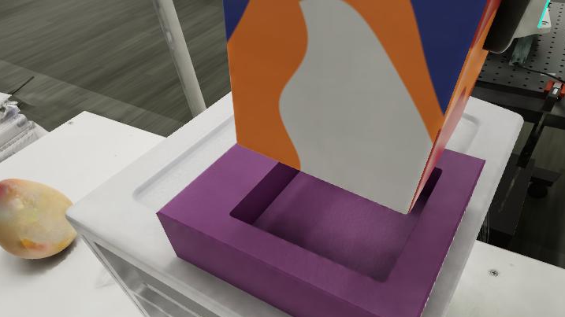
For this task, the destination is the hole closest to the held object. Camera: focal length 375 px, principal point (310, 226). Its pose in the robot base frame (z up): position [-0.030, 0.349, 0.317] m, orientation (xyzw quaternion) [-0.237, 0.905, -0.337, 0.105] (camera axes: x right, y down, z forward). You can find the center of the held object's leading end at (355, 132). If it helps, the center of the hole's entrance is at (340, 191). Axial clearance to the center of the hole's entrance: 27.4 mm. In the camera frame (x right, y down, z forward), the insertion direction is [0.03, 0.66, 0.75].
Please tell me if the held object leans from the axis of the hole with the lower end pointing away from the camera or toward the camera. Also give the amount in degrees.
toward, 0.8°
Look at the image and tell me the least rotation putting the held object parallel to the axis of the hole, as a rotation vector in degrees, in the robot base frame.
[-3, 5, 0]
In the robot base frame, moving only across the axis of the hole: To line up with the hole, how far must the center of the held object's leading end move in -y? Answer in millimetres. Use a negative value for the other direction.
-2
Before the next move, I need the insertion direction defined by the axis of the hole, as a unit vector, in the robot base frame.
[0.00, 0.00, -1.00]
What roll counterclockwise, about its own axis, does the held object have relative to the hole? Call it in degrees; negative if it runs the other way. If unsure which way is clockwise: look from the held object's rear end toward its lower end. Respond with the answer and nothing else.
0.7
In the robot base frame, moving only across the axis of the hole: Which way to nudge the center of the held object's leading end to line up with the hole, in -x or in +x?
+x
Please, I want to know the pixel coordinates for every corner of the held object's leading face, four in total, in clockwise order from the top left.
(234, 145), (321, 74), (460, 120), (407, 218)
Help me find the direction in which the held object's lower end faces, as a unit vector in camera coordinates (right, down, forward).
[-0.06, 0.66, 0.75]
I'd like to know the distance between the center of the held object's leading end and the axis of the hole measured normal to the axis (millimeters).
4 mm
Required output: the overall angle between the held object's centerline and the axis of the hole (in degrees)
5.4°
